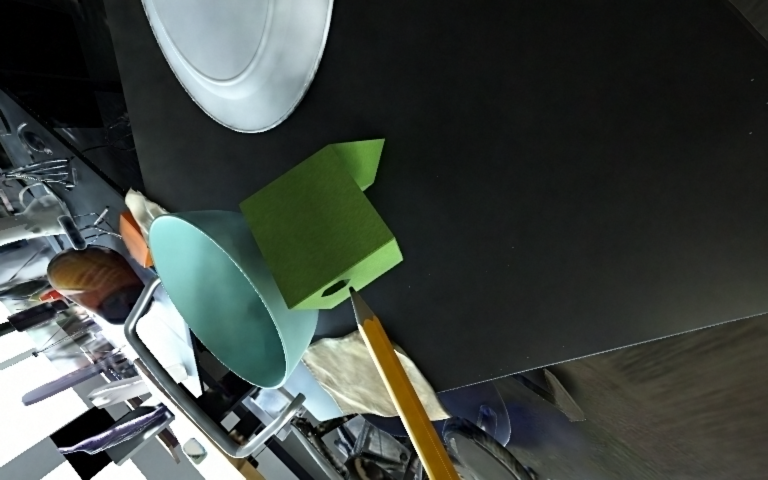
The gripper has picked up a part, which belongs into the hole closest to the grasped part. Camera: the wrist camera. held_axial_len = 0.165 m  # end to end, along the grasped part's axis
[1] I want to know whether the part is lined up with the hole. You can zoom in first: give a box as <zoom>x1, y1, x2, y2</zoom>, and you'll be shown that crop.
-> <zoom>260, 210, 410, 360</zoom>
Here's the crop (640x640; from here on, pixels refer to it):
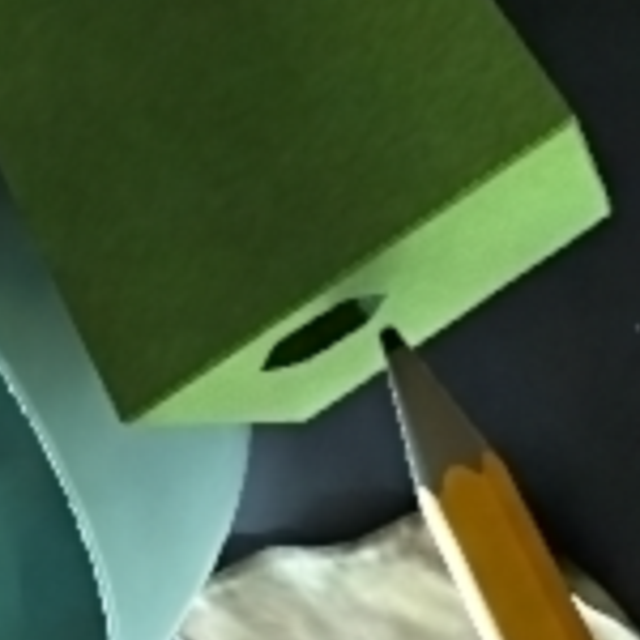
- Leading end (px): (385, 328)
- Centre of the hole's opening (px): (324, 332)
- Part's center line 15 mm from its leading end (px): (461, 482)
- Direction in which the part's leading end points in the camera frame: [-0.48, -0.81, 0.34]
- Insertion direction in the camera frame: [-0.54, -0.78, 0.31]
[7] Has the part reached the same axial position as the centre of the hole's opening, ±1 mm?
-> No
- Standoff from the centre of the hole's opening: 4 mm
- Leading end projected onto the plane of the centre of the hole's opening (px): (361, 288)
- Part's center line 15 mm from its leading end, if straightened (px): (471, 476)
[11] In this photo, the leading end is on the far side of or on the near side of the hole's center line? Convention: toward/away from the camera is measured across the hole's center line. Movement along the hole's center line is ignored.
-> Near side
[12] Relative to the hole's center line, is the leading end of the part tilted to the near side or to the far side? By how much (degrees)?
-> 1° to the far side
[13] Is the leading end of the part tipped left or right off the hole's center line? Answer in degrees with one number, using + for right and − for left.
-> 4
